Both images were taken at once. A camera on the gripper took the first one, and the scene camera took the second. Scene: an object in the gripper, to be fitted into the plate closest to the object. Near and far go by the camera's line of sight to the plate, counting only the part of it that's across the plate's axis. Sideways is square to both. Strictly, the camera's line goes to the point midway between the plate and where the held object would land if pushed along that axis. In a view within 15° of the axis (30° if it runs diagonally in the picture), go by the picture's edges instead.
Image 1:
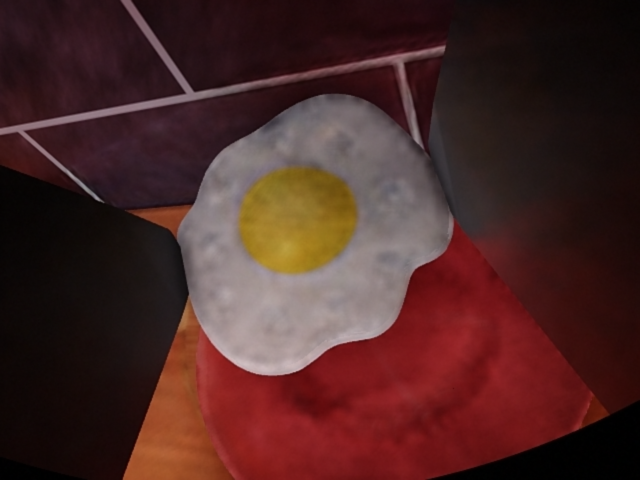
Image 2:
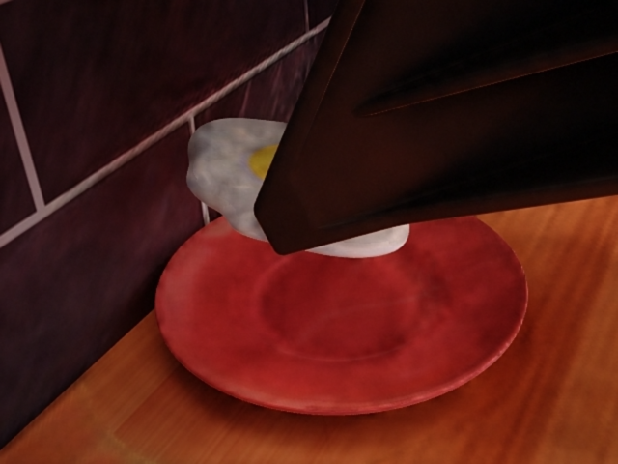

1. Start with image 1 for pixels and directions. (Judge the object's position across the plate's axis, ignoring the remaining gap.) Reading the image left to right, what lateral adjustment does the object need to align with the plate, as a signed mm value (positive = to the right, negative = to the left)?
+3.9 mm

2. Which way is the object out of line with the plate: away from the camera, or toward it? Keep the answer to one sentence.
It is out of line away from the camera.

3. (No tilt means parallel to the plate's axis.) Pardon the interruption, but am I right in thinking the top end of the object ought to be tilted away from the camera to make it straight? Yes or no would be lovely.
Yes
